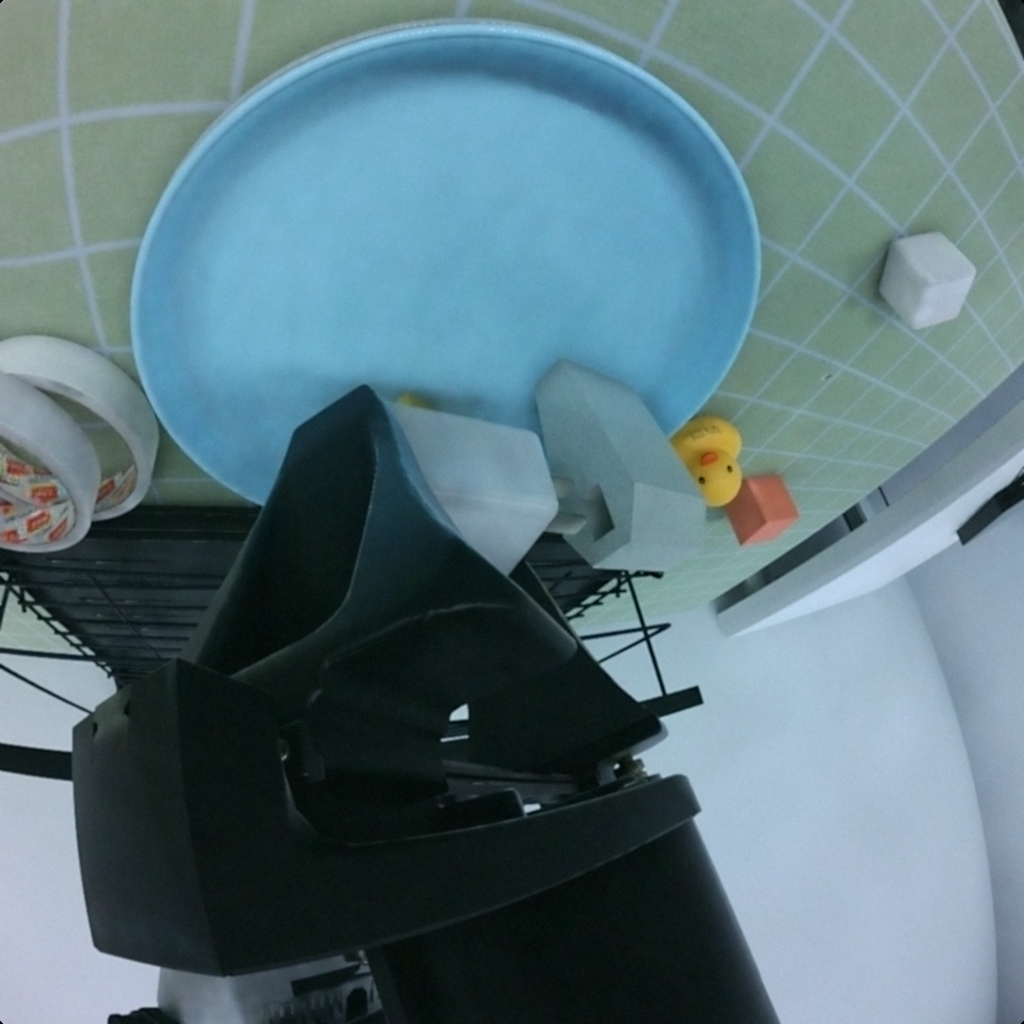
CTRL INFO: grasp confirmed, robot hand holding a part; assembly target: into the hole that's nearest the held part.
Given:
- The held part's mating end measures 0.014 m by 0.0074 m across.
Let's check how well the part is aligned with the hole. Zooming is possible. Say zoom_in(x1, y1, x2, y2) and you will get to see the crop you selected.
zoom_in(420, 400, 690, 670)
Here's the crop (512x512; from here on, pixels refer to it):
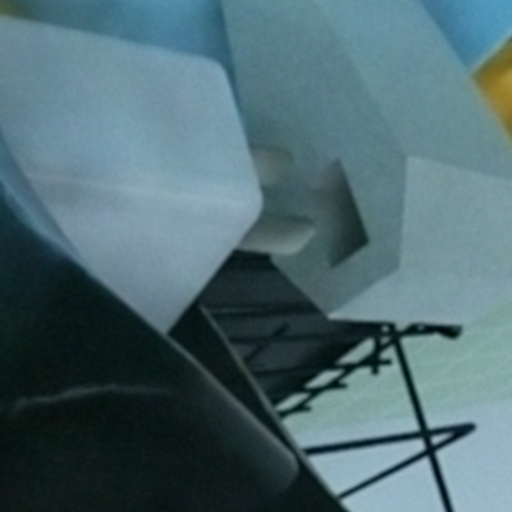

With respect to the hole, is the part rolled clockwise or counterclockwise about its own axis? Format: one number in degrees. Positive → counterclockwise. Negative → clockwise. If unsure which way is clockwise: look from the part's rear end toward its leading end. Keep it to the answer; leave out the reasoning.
5.8

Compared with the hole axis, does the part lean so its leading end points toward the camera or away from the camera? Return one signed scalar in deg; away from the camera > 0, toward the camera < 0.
-10.1
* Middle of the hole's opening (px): (335, 212)
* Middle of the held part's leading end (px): (296, 202)
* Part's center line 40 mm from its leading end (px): (33, 162)
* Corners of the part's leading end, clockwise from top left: (296, 150), (321, 226), (295, 256), (273, 181)
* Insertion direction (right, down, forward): [0.81, 0.11, 0.58]
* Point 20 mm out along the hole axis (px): (234, 196)
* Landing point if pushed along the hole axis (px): (333, 208)
